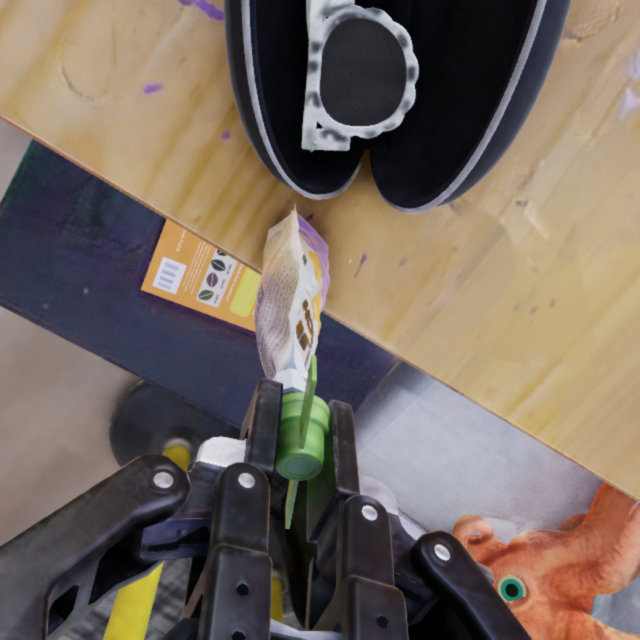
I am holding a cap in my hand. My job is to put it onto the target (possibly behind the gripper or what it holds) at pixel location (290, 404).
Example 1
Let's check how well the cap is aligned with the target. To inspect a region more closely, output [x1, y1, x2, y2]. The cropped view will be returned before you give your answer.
[230, 330, 390, 490]
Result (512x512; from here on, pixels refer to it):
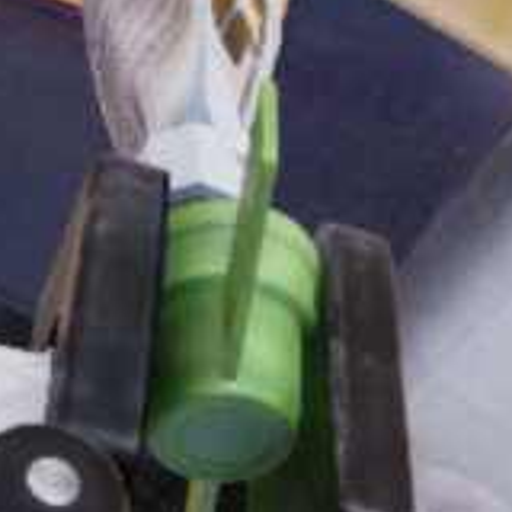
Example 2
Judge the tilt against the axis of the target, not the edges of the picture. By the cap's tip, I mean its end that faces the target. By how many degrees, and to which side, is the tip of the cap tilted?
3° to the right
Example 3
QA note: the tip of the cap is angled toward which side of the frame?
Right
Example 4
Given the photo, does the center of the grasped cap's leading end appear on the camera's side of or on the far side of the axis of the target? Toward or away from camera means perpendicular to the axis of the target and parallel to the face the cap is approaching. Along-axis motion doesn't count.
Camera's side
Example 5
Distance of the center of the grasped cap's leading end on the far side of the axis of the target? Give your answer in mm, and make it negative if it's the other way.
-1.7
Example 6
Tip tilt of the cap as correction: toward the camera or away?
As correction, the tip should be tilted 16° away from the camera.
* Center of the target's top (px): [193, 238]
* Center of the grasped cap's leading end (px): [221, 264]
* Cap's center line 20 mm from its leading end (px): [223, 441]
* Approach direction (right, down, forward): [-0.07, -0.40, 0.91]
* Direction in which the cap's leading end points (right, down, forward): [-0.04, -0.64, 0.77]
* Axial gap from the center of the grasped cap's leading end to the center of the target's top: 7.5 mm
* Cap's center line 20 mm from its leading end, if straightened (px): [231, 394]
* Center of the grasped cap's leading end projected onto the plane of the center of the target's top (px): [217, 221]
